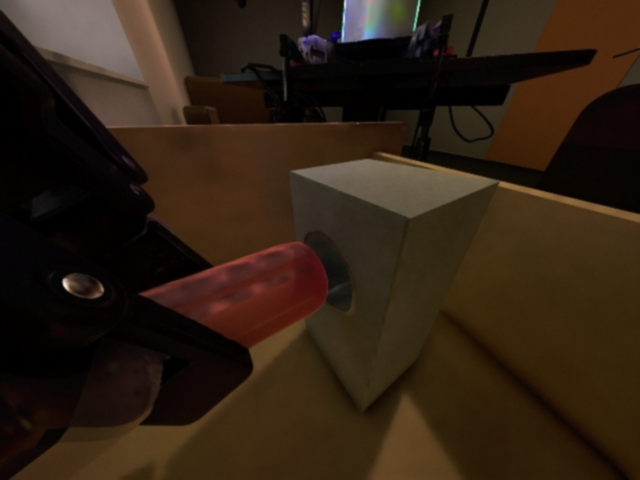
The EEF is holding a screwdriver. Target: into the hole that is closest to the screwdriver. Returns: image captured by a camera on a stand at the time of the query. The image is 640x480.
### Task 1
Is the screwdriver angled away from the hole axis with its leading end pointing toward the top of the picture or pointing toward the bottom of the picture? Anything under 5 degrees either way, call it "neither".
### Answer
neither
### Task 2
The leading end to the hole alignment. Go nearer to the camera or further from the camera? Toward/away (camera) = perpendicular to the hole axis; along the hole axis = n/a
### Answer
Further
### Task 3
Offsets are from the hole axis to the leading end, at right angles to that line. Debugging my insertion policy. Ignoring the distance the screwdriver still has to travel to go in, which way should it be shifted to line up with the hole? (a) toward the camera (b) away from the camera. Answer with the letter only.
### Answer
b
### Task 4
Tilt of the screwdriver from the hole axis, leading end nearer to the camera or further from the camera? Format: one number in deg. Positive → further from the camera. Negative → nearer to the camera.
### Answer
-1
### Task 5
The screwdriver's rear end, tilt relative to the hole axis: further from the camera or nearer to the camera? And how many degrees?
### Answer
Further, 1 degree
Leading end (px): (317, 268)
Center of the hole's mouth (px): (325, 273)
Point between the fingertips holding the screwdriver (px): (219, 336)
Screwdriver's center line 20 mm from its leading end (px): (270, 289)
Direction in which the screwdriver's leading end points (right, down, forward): [0.84, -0.31, 0.43]
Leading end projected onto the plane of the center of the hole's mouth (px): (324, 265)
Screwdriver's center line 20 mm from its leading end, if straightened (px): (270, 289)
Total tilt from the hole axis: 1 degree
